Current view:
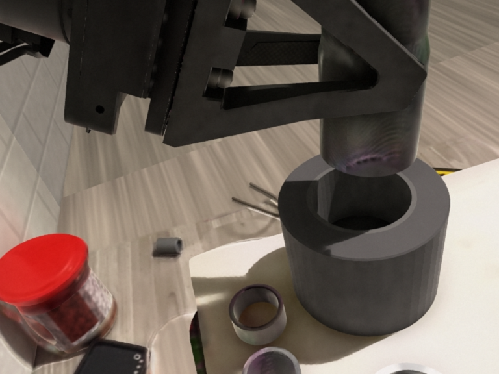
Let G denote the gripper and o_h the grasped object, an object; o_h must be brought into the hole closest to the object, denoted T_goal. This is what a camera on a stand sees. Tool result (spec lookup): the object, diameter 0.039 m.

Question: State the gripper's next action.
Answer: Swing the object's back end 3° left and 4° to the near side, pivoting on its bottom. Shift the object 3.5 mm left. Then push it straight in.
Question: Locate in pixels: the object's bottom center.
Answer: (367, 149)
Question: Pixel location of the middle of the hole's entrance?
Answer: (359, 194)
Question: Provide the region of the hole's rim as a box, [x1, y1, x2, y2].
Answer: [310, 164, 411, 230]
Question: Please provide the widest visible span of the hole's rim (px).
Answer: 101 px
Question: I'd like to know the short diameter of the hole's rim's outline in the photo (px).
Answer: 66 px
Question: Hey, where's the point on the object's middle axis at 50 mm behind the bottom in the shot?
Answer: (373, 29)
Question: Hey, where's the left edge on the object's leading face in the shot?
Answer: (319, 149)
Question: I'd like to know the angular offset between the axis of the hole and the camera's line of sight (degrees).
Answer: 47°
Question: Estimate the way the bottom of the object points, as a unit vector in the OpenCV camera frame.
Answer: [0.12, 0.79, 0.61]
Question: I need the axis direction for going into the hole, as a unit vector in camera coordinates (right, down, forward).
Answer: [0.18, 0.74, 0.65]
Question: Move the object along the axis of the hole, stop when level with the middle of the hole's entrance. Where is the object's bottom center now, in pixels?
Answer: (367, 194)
